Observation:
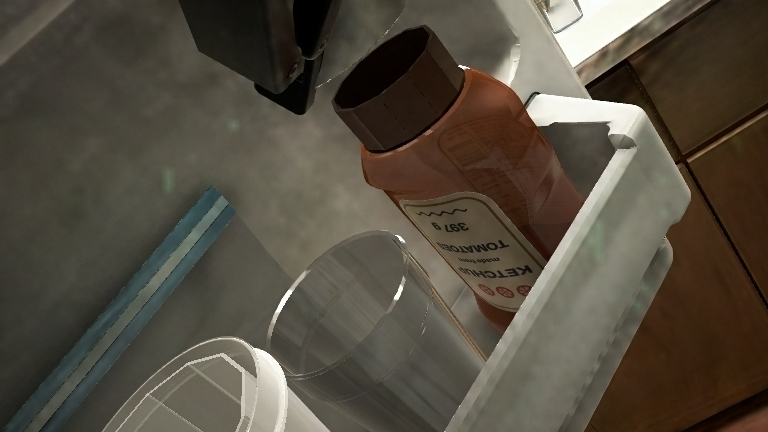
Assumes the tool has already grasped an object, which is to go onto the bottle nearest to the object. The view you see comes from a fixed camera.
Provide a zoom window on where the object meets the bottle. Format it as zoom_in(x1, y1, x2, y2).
zoom_in(260, 0, 480, 220)
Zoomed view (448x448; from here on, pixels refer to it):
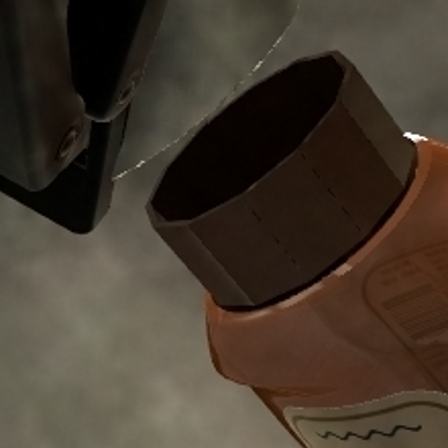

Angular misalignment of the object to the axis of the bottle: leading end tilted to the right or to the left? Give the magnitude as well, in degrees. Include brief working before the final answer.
Leading end at [181, 85]
10 mm back along its center line: [145, 41]
If it were straight, that would be at [145, 41]
The difference has a component of 0.0 px to the left
At about 5.72 px/mm, that's 0.0 / 5.72 = 0.0 mm
Its top leans asin(0.0 / 10) = 0° that way
Answer: 0°

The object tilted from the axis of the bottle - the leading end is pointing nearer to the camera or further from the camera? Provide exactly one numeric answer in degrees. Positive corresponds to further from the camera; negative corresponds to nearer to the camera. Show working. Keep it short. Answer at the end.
If it were straight, the object would be seen about 75° from end-on
It's seen about 76° from end-on
Its top leans 76 - 75 = 1° further from the camera, so its leading end points nearer to the camera
Answer: -1

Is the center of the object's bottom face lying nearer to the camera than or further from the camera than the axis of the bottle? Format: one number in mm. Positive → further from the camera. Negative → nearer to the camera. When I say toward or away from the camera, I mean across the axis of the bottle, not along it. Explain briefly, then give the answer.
Leading end at [181, 85], bottle at [245, 136]
Gap along the axis ≈ 15.1 mm
Pushed straight on, it lands at [232, 148]
Its miss has a component of 0.4 px nearer to the camera
Scale that way ≈ 1.7 px/mm
Offset = 0.4 / 1.7 = 0.2 mm
Answer: -0.2
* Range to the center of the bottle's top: 25.9 cm
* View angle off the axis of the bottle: 72°
